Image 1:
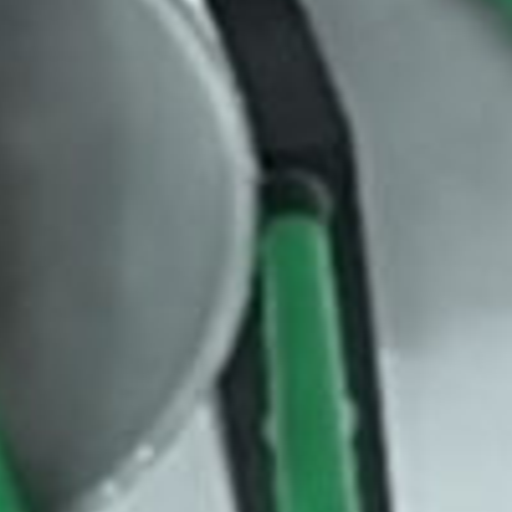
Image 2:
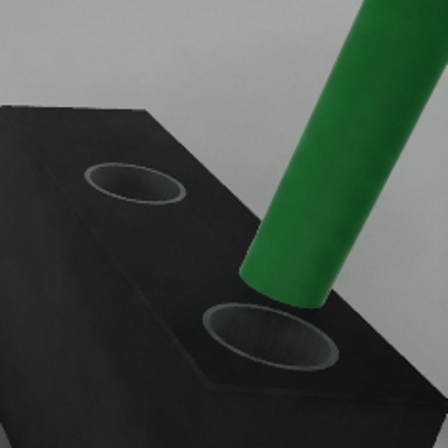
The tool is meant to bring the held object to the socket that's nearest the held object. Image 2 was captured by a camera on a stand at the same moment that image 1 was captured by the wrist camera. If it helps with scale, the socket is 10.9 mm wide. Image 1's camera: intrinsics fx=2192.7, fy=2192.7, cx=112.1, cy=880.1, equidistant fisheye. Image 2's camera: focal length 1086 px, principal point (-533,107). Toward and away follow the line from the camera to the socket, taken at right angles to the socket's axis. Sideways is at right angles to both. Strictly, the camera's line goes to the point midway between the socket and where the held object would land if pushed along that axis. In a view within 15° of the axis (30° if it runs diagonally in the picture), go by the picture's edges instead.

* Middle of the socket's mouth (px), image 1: (281,212)
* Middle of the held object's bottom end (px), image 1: (293,241)
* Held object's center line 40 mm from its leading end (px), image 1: (313,473)
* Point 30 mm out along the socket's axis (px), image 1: (331,368)
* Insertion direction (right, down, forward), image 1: [-0.13, -0.79, 0.60]
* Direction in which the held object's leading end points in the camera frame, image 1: [0.01, -0.82, 0.58]
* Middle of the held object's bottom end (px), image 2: (280,286)
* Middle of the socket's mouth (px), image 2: (269,335)
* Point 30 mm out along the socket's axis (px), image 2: (352,74)
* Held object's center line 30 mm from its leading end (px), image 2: (413,17)
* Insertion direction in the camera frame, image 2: [0.03, 0.92, 0.40]
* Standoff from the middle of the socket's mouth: 6.0 mm
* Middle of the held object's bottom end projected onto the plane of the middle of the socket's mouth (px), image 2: (265,334)
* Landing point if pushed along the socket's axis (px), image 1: (284,212)
